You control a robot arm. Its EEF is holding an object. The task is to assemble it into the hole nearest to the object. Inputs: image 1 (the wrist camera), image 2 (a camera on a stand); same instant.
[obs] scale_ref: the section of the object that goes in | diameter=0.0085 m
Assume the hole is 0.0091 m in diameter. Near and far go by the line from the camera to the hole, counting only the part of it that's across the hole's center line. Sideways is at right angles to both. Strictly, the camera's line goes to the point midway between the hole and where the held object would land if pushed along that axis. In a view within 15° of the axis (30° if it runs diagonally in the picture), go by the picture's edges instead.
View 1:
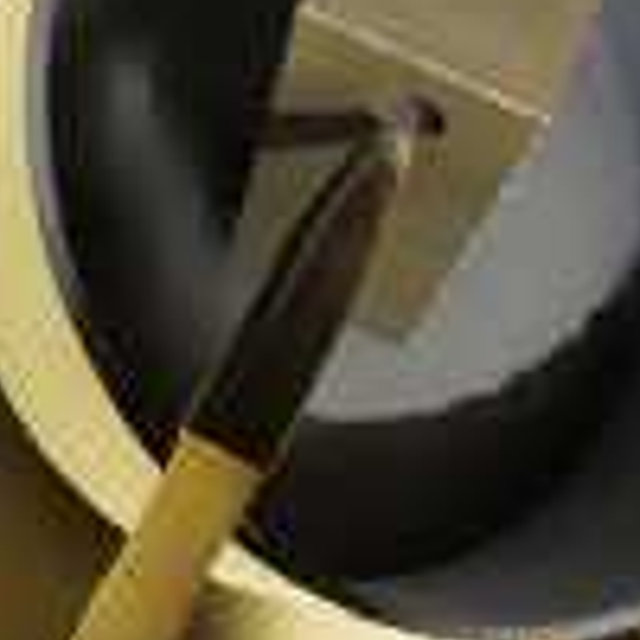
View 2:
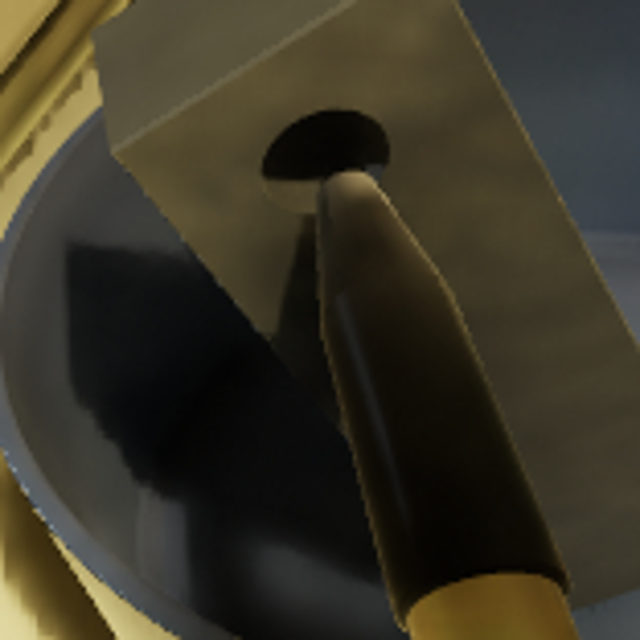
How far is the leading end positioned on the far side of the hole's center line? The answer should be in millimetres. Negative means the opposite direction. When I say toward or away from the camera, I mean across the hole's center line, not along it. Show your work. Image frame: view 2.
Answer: View 2: leading end at (344, 189), hole at (324, 163)
View 1: leading end at (394, 130), hole at (400, 108)
Let g be the gap along the axis, d the offset away from view 2's camera, and s the offset to the right in view 2
s ≈ 0.6 mm
In view 2 it looks 2.3 mm out along the axis: 0.6 g + 0.8 d = 2.3
In view 1 it looks 2.1 mm out along the axis: 0.92 g + 0.39 d + 0.06 s = 2.1
Solving: g = 1.5 mm, d = 1.7 mm
Final answer: 1.7

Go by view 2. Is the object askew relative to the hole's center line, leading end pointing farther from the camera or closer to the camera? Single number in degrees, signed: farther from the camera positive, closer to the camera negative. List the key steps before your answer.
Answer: If it were straight, the object would be seen about 39° from end-on
It's seen about 46° from end-on
Its back end leans 46 - 39 = 7° farther from the camera, so its leading end points closer to the camera
Final answer: -7

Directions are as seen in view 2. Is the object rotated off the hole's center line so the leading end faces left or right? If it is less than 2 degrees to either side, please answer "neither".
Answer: right
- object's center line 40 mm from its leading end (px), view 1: (191, 514)
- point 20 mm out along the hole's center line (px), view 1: (315, 297)
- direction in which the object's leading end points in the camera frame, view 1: [0.47, -0.88, 0.07]
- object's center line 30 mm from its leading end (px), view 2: (462, 546)
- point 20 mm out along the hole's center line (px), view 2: (397, 347)
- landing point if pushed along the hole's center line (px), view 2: (339, 177)
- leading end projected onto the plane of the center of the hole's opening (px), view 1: (400, 116)

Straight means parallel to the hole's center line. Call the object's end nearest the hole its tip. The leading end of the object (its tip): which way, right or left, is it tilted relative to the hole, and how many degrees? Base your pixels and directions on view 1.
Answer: Right, 4°

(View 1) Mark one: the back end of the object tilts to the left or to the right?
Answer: left
